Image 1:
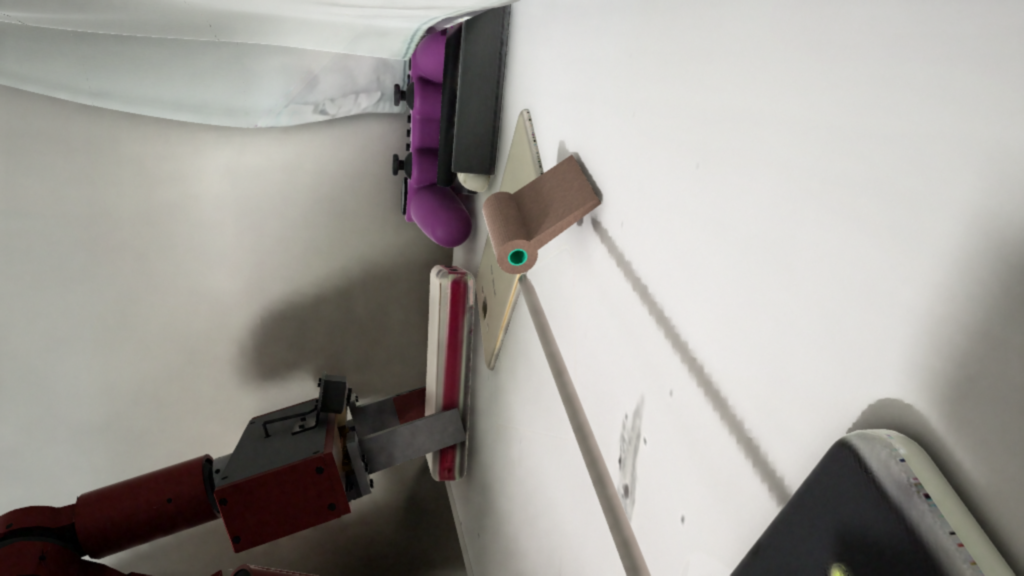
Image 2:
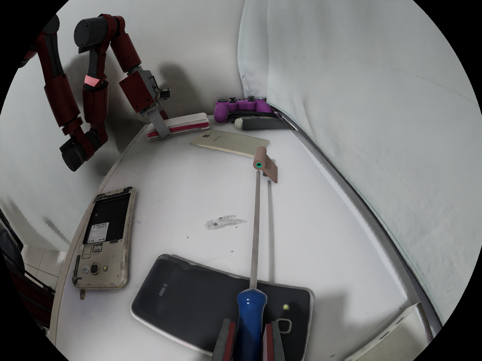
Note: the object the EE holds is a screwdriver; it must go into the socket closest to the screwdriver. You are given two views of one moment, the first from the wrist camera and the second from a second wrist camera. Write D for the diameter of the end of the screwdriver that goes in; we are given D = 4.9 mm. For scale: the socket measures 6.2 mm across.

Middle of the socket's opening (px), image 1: (517, 257)
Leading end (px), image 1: (522, 274)
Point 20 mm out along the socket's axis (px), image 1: (527, 287)
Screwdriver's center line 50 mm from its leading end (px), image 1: (553, 355)
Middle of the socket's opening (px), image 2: (259, 165)
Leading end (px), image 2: (258, 170)
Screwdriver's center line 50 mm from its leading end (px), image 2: (257, 198)
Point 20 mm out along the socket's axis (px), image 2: (257, 174)
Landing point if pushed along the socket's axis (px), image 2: (259, 164)
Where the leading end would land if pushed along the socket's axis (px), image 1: (516, 256)
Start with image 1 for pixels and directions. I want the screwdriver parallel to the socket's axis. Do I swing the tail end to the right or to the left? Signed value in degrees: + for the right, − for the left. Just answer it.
-1
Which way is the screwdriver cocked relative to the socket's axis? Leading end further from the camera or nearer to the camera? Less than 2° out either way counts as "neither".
Further
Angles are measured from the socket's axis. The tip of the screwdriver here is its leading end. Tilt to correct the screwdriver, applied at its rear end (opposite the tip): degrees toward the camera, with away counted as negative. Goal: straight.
-4°
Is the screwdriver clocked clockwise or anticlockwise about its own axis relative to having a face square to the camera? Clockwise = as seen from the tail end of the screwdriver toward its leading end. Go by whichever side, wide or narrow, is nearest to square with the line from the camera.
Anticlockwise
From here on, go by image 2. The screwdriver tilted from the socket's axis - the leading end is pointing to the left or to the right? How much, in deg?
Left, 5°
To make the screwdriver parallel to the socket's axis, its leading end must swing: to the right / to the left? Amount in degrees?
Right, 5°
